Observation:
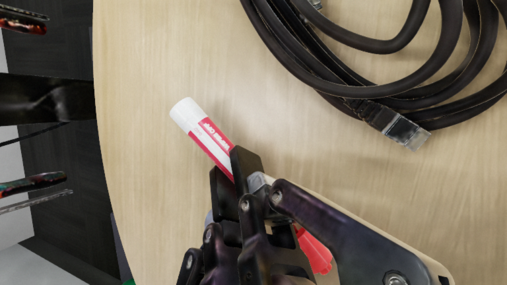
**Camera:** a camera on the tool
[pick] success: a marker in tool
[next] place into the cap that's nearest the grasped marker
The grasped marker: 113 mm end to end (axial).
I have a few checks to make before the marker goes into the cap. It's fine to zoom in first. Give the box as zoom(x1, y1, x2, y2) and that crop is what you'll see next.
zoom(250, 180, 350, 280)
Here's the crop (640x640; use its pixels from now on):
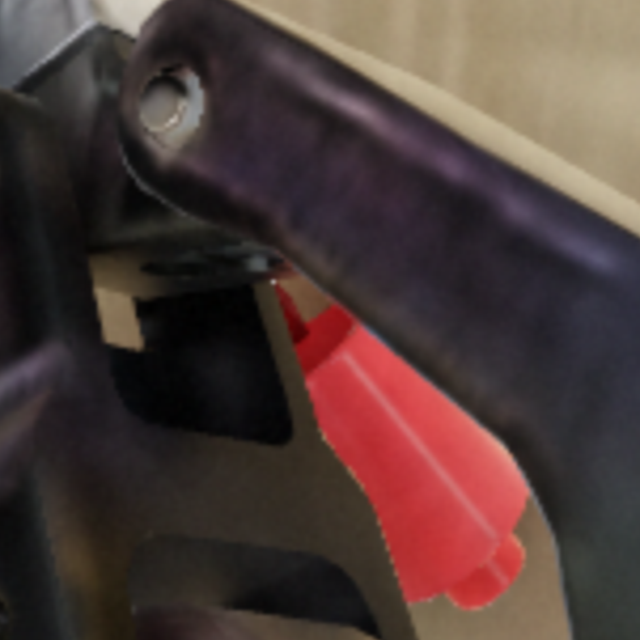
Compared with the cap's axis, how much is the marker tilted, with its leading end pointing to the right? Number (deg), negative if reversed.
4
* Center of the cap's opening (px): [308, 348]
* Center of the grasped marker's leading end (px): [299, 335]
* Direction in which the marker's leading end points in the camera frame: [0.68, 0.73, 0.02]
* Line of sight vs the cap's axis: 75°
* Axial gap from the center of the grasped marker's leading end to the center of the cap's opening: 2.2 mm
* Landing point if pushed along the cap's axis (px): [314, 353]
